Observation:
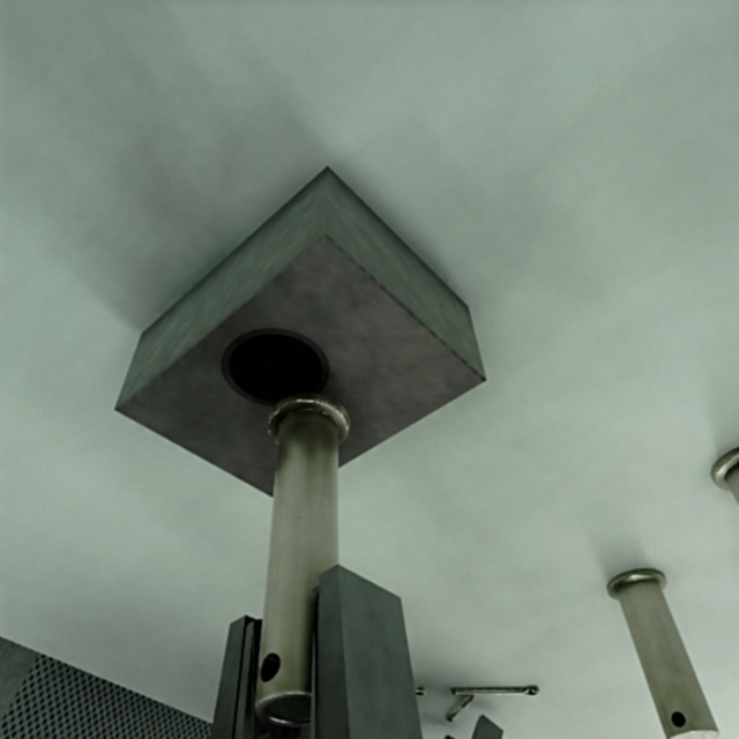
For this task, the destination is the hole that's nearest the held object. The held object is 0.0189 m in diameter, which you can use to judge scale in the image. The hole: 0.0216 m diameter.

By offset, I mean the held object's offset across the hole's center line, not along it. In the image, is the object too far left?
No

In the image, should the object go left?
Yes

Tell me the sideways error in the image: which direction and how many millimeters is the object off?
Right, 9 mm

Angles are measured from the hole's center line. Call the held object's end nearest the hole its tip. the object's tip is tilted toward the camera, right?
no

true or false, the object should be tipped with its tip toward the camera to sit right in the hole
true

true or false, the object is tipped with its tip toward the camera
false

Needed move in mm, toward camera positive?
8 mm

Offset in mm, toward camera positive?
-8 mm

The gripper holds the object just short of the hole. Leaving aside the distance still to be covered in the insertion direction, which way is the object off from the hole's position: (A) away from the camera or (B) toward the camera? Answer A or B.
A
